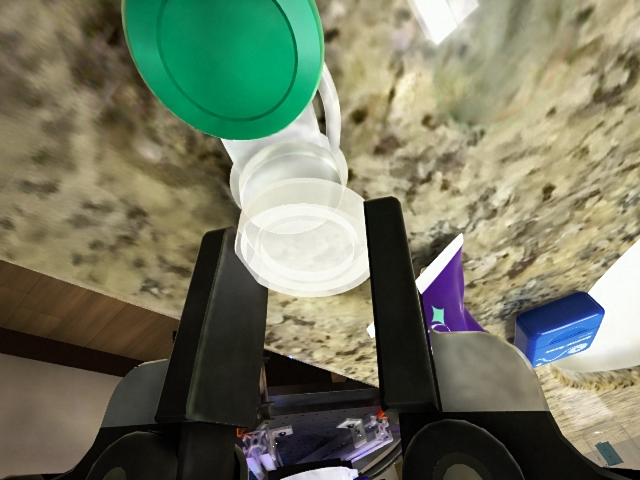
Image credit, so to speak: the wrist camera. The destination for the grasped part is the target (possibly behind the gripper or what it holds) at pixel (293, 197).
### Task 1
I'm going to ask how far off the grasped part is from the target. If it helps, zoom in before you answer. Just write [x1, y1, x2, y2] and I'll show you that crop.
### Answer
[180, 100, 430, 350]
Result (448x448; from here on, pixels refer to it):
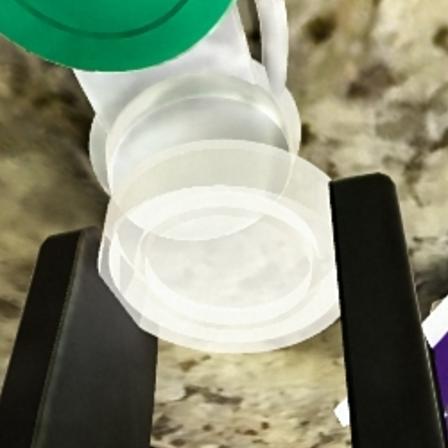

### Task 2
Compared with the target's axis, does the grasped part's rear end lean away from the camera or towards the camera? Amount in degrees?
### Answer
3° away

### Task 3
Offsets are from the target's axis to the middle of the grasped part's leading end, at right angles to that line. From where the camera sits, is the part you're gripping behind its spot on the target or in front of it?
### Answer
Behind

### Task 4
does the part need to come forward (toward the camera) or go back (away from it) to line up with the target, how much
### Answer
forward, 2.4 mm

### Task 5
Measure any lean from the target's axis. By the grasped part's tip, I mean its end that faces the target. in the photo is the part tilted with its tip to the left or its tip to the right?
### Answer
right

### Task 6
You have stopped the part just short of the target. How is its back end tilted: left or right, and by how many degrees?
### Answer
Left, 12°

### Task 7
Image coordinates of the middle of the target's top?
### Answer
(203, 174)

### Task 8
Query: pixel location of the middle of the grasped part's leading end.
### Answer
(230, 239)

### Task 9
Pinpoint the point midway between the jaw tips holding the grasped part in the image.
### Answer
(231, 241)

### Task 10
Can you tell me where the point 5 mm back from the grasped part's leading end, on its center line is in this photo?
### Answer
(229, 268)

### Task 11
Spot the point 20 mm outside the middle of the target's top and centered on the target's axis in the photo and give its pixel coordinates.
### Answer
(223, 269)

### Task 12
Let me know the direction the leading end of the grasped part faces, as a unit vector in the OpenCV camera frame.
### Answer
[0.02, -0.73, 0.68]

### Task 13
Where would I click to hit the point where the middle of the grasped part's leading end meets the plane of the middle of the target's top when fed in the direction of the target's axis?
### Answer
(217, 184)

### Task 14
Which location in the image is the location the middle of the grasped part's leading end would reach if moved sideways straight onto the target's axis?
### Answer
(214, 228)

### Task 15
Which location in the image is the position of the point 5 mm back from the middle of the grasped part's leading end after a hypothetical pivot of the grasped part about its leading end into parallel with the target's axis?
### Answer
(237, 265)
